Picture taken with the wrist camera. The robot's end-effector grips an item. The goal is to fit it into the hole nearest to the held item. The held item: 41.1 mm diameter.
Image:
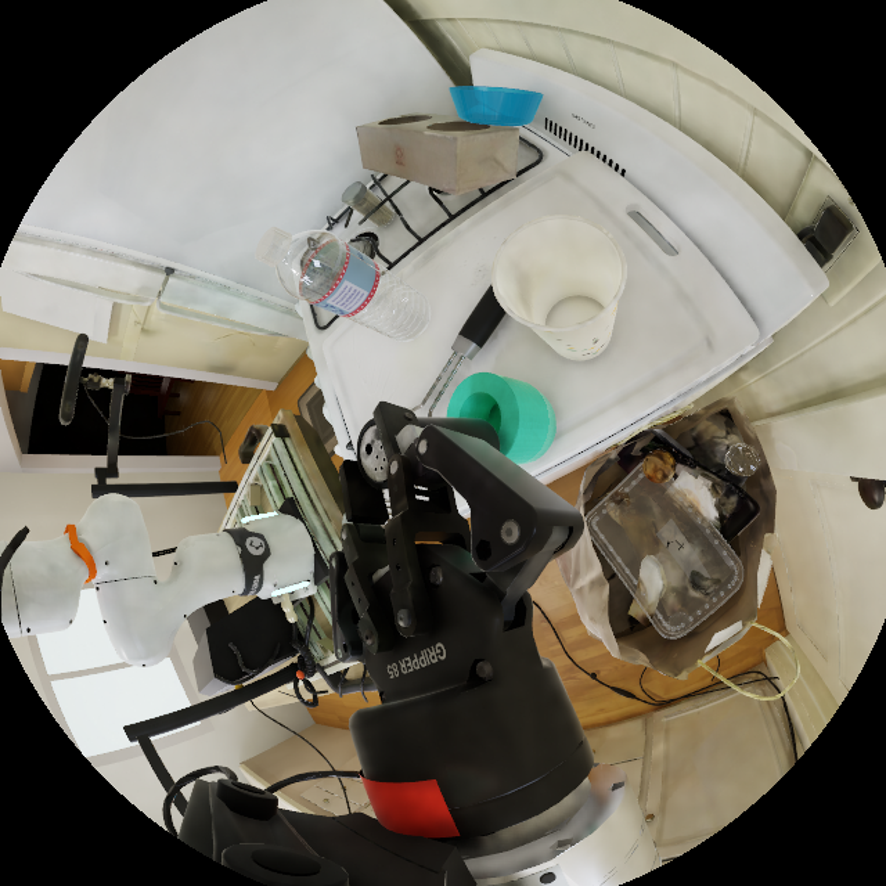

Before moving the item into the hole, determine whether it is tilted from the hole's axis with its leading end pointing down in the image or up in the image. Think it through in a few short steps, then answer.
Leading end at [476, 446]
50 mm back along its center line: [431, 449]
If it were straight, that would be at [423, 446]
The difference has a component of 2.2 px down in the image
At about 1.63 px/mm, that's 2.2 / 1.63 = 1.3 mm
Its tail end leans asin(1.3 / 50) = 1° that way, so its leading end points up in the image
=> Up
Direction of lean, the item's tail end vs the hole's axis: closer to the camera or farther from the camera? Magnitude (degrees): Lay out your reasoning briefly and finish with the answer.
If it were straight, the item would be seen about 41° from end-on
It's seen about 34° from end-on
Its tail end leans 41 - 34 = 7° closer to the camera, so its leading end points farther from the camera
=> 7° closer
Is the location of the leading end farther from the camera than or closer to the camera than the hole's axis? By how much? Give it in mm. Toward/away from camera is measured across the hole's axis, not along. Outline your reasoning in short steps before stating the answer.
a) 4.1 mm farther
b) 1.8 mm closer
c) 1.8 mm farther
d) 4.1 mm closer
Leading end at [476, 446], hole at [478, 419]
Gap along the axis ≈ 6.1 mm
Pushed straight in, it lands at [482, 445]
Its miss has a component of 4.2 px closer to the camera
Scale that way ≈ 1.02 px/mm
Offset = 4.2 / 1.02 = 4.1 mm
=> d
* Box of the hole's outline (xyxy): [458, 392, 501, 447]
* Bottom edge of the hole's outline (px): [477, 447]
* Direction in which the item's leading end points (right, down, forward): [0.63, -0.04, 0.77]
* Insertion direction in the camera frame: [0.73, 0.00, 0.68]
